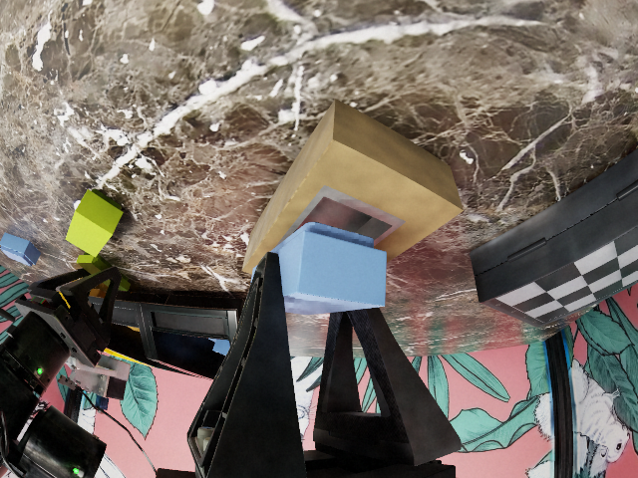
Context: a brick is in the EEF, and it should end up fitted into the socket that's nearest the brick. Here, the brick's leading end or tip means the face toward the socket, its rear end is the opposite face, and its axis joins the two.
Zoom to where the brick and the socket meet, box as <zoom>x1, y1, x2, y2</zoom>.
<zoom>170, 80, 490, 400</zoom>
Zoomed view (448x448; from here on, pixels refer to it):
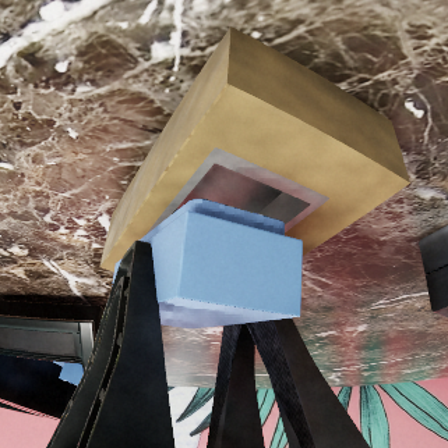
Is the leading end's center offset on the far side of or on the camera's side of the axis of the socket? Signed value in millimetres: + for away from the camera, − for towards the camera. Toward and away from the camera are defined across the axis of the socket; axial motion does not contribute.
-18
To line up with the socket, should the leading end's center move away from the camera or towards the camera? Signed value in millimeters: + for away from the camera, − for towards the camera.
18
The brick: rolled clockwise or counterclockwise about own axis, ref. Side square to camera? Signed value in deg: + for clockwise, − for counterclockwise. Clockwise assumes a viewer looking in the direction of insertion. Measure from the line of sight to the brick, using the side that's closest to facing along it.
23
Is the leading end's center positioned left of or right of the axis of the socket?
left
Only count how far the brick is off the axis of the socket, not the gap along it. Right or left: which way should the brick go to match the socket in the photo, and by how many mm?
Right, 6 mm
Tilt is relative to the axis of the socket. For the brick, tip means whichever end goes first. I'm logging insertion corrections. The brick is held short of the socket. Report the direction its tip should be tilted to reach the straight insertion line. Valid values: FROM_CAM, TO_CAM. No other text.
FROM_CAM
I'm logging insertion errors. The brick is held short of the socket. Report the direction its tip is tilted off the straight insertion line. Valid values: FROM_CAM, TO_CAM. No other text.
TO_CAM
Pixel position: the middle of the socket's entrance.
(212, 234)
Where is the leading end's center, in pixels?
(194, 238)
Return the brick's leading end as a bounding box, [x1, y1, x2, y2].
[125, 195, 290, 264]
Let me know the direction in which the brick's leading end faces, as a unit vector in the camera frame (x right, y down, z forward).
[0.09, -0.94, 0.34]
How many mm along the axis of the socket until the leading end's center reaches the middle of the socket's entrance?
13 mm
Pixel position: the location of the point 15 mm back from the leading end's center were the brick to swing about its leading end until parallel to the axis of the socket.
(189, 284)
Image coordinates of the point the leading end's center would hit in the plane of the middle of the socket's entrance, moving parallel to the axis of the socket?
(198, 202)
